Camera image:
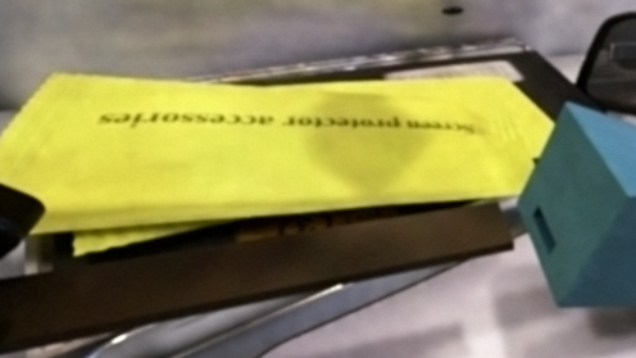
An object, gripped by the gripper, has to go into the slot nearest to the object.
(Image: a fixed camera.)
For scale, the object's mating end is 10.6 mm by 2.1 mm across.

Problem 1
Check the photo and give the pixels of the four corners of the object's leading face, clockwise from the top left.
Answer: (501, 200), (514, 242), (514, 250), (501, 209)
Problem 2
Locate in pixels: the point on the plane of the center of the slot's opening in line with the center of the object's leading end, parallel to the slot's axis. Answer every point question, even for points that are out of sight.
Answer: (553, 229)
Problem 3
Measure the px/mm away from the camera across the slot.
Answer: 2.5
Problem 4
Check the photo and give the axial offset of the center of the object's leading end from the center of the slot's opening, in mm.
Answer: 9 mm
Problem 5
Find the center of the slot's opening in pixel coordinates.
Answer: (543, 229)
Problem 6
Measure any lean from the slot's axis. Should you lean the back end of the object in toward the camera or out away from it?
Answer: toward
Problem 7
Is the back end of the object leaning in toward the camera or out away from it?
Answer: away
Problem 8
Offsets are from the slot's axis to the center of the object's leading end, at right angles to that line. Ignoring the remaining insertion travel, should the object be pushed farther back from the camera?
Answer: Yes.
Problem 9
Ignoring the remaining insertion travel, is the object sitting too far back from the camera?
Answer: No.
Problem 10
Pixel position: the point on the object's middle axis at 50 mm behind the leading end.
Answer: (134, 293)
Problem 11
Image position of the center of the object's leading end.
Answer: (507, 224)
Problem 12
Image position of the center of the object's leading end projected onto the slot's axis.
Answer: (498, 224)
